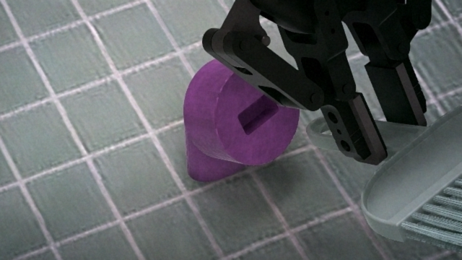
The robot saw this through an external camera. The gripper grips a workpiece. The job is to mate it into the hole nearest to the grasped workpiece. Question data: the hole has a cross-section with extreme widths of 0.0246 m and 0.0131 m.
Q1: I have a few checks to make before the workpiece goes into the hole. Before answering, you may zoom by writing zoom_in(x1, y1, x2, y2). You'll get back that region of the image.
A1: zoom_in(210, 0, 460, 250)
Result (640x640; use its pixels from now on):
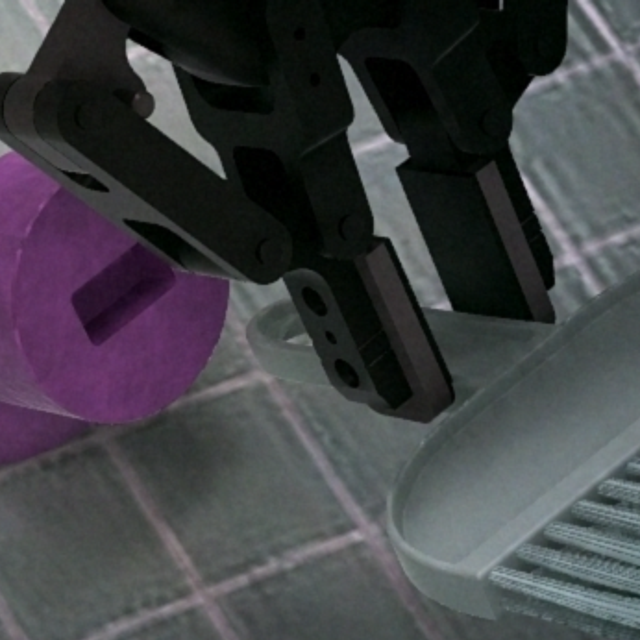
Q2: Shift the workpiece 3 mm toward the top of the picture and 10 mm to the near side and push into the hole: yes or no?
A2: Yes. It's already straight, so go ahead.
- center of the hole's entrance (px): [124, 289]
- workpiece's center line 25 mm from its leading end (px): [343, 341]
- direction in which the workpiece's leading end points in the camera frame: [-0.58, -0.12, 0.81]
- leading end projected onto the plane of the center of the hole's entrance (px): [161, 308]
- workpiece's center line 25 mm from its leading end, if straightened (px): [343, 340]
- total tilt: 0°
